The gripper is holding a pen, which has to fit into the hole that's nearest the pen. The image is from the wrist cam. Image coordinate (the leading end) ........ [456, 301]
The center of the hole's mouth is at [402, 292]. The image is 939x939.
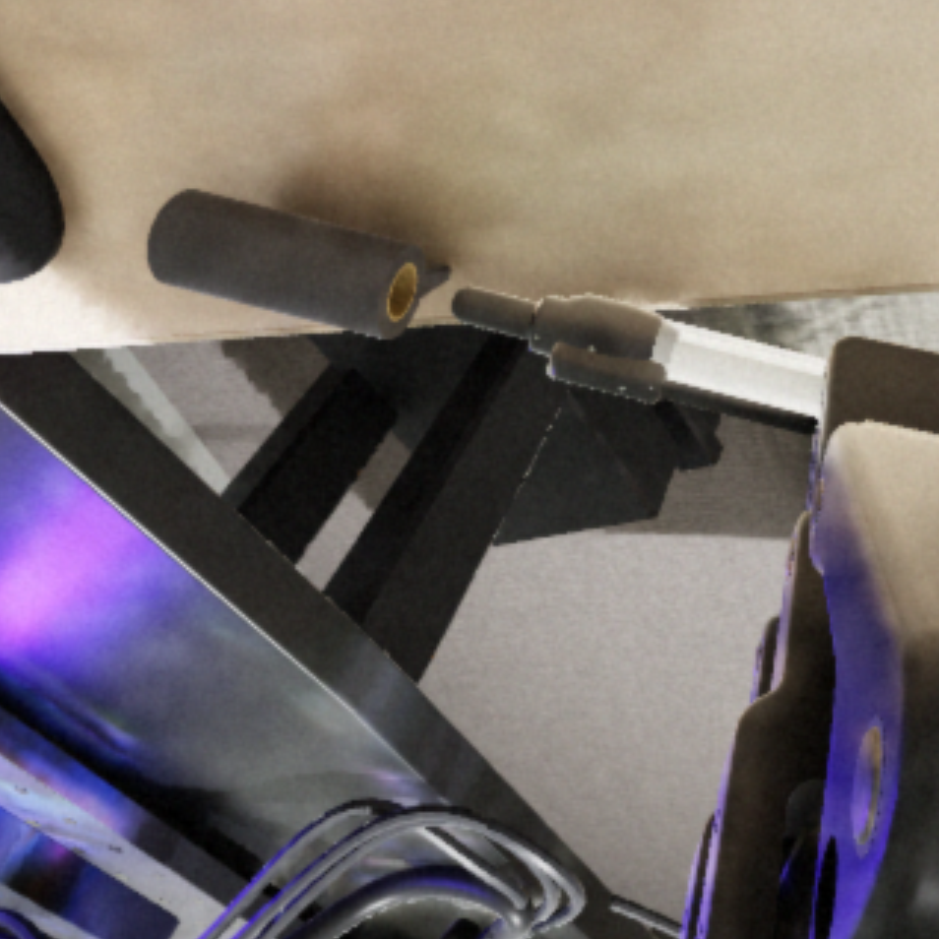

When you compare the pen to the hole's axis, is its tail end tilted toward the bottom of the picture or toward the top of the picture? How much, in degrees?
0.0 degrees

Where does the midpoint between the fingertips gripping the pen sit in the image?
[887, 388]

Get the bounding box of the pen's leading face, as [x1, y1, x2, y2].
[447, 283, 464, 319]

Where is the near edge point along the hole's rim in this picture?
[391, 289]

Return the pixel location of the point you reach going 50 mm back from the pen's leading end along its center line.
[762, 378]

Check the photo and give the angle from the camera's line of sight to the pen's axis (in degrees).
70.6 degrees

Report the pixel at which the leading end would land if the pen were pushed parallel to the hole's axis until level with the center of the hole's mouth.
[410, 290]
